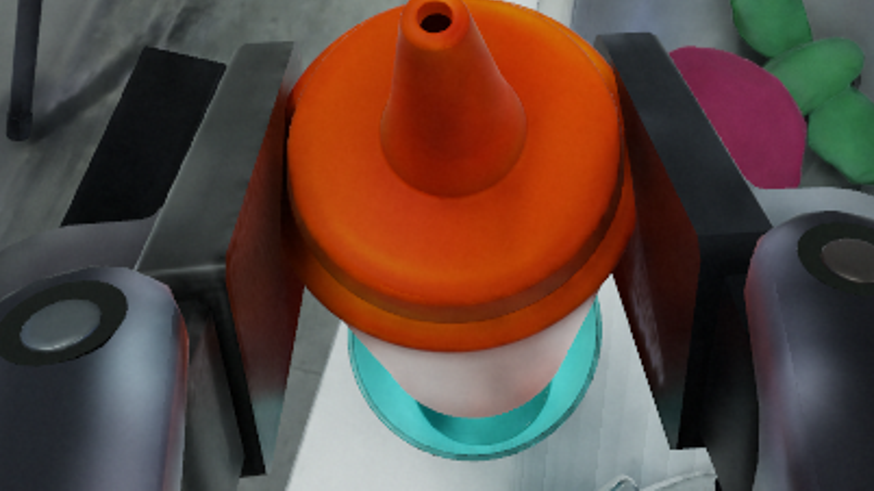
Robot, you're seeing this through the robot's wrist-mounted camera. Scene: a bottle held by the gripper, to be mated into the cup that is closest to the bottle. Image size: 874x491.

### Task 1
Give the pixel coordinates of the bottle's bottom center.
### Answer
[475, 315]
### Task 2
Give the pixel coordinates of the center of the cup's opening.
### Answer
[475, 323]
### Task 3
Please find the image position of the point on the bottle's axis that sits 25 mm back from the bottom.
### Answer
[472, 288]
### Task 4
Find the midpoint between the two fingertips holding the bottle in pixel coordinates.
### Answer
[454, 121]
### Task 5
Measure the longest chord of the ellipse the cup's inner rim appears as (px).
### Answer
248
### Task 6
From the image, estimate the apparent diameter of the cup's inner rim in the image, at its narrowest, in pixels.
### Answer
241
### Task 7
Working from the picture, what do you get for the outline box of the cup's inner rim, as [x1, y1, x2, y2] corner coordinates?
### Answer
[353, 207, 596, 453]
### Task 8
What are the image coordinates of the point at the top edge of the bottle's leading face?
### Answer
[476, 220]
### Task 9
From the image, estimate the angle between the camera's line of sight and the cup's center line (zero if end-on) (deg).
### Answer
10.4
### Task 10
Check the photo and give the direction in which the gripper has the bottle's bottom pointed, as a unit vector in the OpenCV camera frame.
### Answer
[-0.03, 0.40, 0.92]
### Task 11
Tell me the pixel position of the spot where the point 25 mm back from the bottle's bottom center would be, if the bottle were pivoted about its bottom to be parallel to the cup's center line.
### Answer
[471, 285]
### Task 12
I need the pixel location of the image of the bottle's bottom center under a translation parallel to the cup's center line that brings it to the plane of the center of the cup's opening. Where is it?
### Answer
[475, 323]
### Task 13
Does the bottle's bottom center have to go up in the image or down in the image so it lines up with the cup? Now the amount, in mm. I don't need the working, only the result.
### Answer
0.1 mm down
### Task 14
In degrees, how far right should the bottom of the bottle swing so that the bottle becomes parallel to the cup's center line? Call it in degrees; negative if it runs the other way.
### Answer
0.4
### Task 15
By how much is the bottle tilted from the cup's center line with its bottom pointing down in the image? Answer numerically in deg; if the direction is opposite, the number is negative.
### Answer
-1.1
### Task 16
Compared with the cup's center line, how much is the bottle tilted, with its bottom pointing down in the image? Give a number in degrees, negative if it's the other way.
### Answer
-1.1
